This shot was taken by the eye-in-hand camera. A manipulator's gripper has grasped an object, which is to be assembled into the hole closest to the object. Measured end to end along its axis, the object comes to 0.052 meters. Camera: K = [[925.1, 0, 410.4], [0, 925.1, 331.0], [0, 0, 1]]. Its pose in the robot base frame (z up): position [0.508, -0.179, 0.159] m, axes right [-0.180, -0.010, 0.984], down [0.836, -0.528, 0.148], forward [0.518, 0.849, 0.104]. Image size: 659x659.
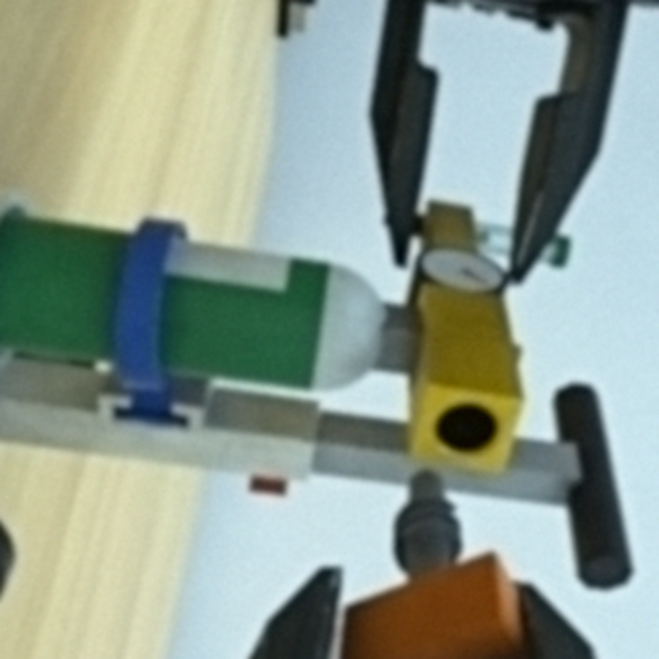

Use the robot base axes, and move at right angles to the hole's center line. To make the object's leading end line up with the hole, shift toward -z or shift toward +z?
+z

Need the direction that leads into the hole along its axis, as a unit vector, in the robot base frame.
[0.01, 1.00, 0.01]

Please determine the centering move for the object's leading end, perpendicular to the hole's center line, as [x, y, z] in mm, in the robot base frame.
[-1.6, -0.1, 8.2]

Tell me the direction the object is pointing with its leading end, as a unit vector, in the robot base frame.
[0.16, 0.99, 0.05]

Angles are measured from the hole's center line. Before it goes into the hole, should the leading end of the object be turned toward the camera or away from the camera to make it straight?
toward

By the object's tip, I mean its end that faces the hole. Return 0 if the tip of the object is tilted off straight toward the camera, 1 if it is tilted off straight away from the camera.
1
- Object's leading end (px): x=426, y=473
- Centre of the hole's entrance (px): x=466, y=430
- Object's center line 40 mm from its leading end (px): x=428, y=613
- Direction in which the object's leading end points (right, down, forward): [0.01, -0.38, 0.93]
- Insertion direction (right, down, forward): [0.00, -0.52, 0.86]
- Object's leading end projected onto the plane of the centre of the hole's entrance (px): x=425, y=430
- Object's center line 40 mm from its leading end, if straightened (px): x=430, y=643
